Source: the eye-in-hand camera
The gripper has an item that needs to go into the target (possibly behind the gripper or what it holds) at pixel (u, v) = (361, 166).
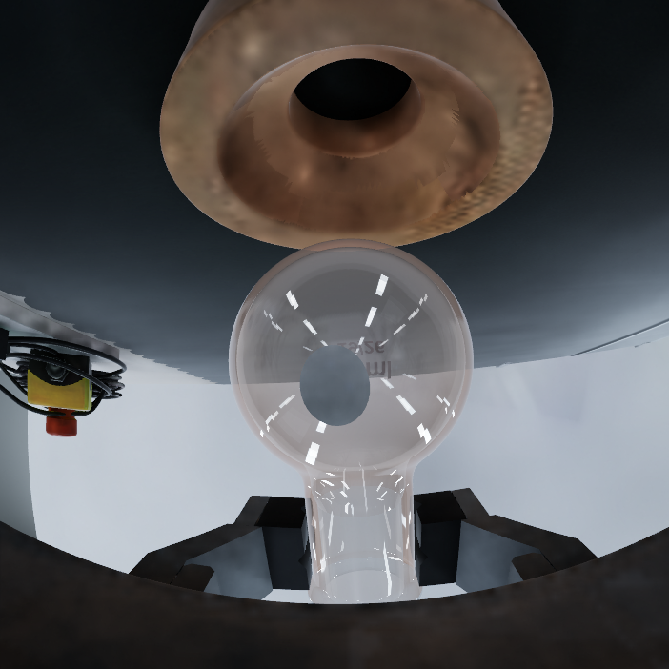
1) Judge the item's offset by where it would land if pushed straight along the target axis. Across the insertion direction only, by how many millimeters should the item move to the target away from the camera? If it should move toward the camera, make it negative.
-14.1 mm

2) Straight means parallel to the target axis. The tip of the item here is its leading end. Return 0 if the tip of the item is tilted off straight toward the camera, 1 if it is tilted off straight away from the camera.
0

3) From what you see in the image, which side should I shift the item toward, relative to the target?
The right

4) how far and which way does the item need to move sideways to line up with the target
4.6 mm right

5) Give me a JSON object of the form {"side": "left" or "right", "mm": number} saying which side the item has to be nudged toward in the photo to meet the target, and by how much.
{"side": "right", "mm": 4.6}
